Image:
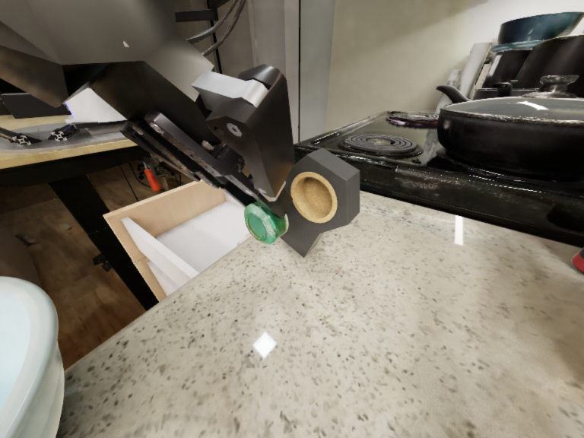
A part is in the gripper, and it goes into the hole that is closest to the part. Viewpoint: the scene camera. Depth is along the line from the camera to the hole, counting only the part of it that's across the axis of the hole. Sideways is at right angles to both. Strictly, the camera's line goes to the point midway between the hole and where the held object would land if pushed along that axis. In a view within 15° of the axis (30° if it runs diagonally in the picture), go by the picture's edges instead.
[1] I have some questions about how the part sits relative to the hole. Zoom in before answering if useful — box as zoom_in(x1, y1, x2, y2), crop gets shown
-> zoom_in(230, 140, 370, 280)
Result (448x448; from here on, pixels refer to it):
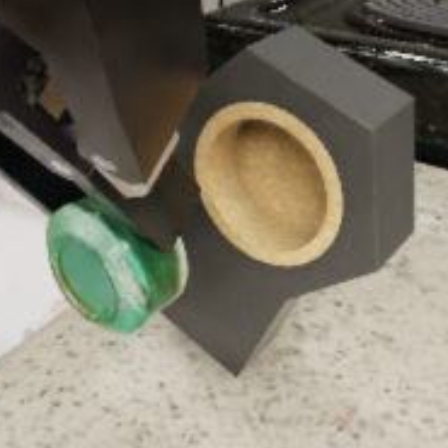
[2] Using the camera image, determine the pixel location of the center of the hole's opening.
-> (263, 188)
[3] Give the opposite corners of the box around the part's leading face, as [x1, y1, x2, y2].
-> [93, 182, 189, 301]
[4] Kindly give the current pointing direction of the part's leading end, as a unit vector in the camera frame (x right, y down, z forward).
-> [0.63, -0.45, 0.64]
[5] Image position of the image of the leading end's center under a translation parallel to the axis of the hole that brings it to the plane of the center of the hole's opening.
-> (194, 207)
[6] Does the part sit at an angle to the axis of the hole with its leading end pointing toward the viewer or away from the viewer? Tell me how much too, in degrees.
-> toward, 0.8°
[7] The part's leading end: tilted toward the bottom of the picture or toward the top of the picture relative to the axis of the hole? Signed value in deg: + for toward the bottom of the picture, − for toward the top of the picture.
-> +0.7
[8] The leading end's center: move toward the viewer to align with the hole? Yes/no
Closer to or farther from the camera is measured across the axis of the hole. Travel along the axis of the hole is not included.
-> yes
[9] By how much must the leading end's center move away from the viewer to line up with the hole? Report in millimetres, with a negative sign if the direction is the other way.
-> -29.3
